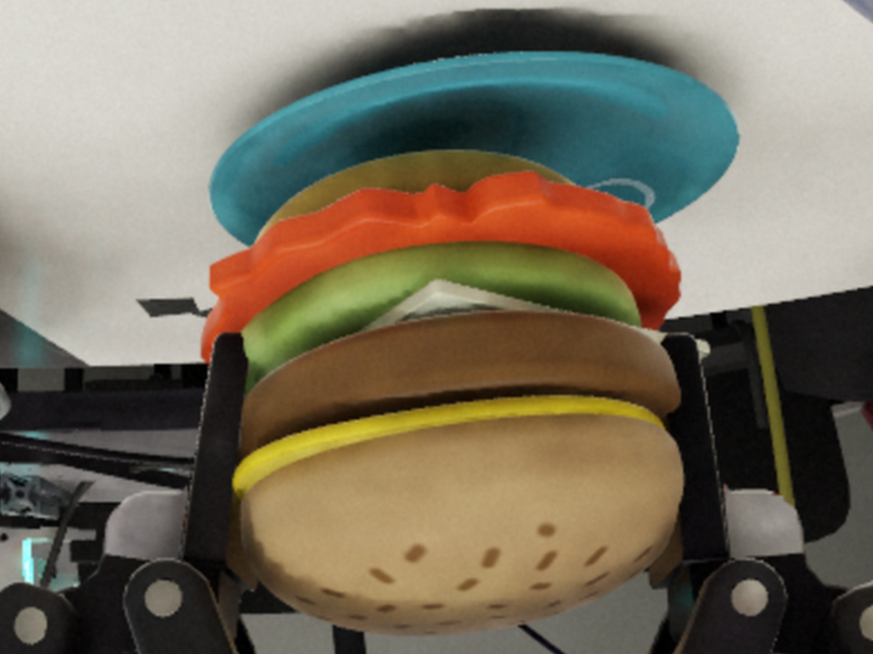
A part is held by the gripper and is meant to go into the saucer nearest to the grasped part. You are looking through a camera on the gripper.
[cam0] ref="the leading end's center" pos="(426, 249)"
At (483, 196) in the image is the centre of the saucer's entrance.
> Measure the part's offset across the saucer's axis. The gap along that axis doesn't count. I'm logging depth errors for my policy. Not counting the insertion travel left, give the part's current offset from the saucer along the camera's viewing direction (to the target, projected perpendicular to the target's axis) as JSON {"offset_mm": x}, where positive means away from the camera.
{"offset_mm": -3.7}

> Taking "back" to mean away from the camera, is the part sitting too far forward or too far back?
too far forward

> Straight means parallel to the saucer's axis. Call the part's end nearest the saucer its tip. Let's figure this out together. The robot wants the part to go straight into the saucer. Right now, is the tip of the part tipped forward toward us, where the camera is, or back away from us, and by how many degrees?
Back away from us, 15 degrees.

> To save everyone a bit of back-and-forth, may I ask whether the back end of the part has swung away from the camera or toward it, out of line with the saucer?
Toward

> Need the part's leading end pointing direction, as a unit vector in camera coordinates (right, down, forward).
[-0.11, -0.75, 0.65]

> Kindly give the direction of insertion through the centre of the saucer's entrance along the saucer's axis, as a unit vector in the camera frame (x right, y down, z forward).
[-0.10, -0.89, 0.44]

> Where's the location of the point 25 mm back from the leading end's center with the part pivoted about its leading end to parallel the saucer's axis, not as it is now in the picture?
(441, 388)

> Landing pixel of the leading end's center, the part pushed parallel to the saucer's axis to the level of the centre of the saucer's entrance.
(421, 196)
